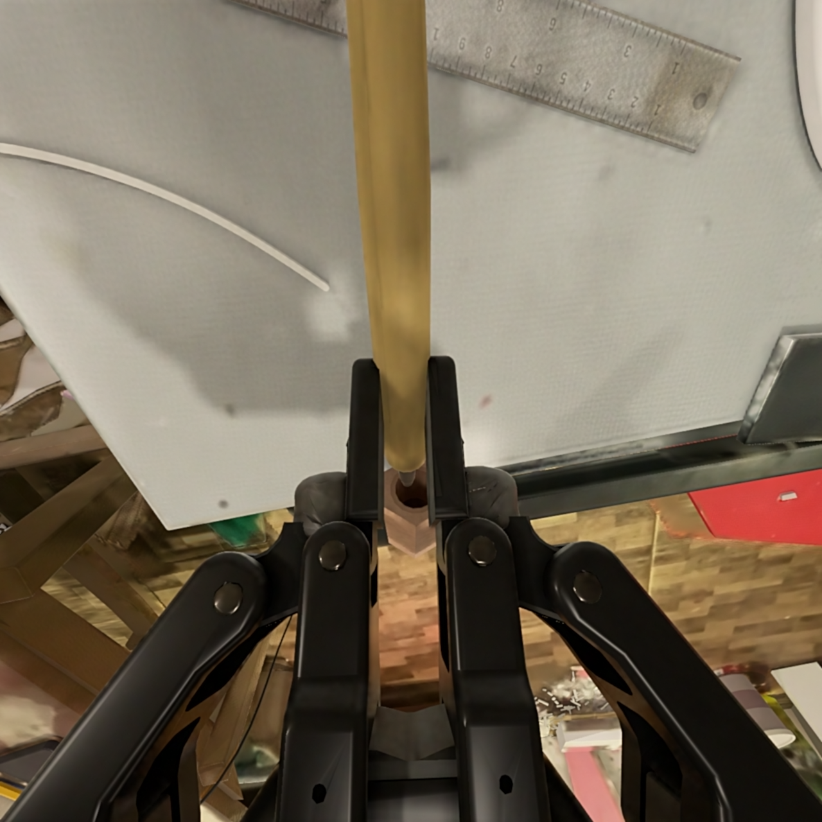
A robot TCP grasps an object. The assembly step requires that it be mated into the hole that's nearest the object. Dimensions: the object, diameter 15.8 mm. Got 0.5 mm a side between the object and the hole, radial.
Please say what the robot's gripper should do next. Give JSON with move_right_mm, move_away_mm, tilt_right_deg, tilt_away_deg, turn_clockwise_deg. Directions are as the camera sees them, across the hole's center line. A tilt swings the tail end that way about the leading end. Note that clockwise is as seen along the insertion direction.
{"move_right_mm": 3.2, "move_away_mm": 2.4, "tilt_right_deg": 1, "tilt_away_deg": -4, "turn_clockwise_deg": 0}

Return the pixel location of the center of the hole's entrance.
(415, 488)

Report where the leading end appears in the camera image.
(407, 482)

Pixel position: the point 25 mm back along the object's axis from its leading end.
(405, 445)

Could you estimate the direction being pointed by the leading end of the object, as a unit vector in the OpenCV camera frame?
[0.01, 0.63, 0.78]

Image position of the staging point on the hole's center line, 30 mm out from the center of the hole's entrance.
(416, 453)

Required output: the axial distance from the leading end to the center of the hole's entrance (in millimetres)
11.4 mm

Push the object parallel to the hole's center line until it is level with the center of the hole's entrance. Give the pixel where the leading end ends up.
(407, 494)
